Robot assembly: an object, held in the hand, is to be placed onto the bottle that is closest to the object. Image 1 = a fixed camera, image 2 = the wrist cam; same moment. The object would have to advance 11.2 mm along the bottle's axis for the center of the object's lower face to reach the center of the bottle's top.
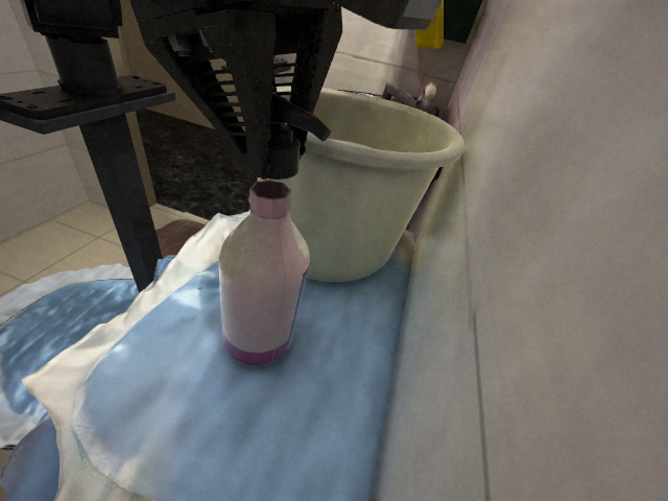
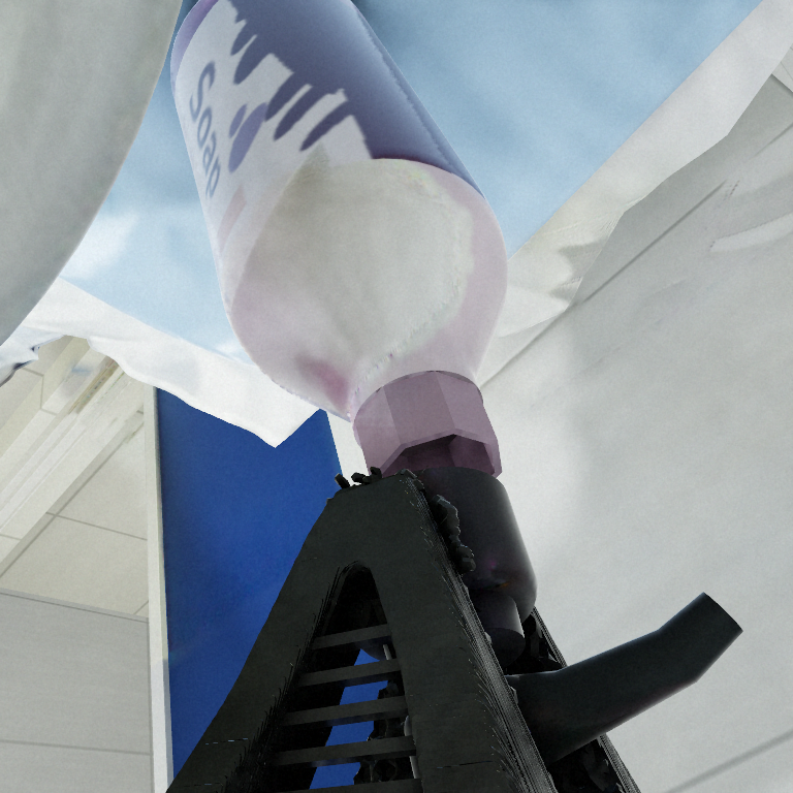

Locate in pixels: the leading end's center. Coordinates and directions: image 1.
(273,168)
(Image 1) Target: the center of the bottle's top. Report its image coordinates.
(271,189)
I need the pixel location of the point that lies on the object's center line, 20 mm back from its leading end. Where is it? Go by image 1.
(274,135)
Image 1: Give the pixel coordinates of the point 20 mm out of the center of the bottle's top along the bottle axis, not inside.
(272,159)
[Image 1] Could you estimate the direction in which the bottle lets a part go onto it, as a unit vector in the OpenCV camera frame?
[-0.17, 0.76, 0.63]
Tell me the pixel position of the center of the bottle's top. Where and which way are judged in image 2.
(437,475)
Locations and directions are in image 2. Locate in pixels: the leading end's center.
(419,522)
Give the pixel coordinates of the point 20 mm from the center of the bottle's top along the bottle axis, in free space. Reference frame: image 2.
(469,569)
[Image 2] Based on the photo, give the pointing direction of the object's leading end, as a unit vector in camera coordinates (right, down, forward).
[-0.22, -0.74, 0.63]
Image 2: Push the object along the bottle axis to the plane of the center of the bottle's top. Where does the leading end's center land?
(404,470)
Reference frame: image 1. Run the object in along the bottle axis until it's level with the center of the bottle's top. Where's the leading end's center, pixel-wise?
(273,184)
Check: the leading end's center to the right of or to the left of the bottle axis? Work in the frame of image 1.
right
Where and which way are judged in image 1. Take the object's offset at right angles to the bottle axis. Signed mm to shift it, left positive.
1.2 mm
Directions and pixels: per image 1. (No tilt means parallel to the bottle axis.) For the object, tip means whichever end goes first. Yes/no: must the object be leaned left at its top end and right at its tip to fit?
no
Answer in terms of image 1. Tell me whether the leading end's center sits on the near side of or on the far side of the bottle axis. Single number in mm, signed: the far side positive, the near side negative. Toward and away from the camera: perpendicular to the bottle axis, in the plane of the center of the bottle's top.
7.0
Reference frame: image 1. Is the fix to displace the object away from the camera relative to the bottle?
No
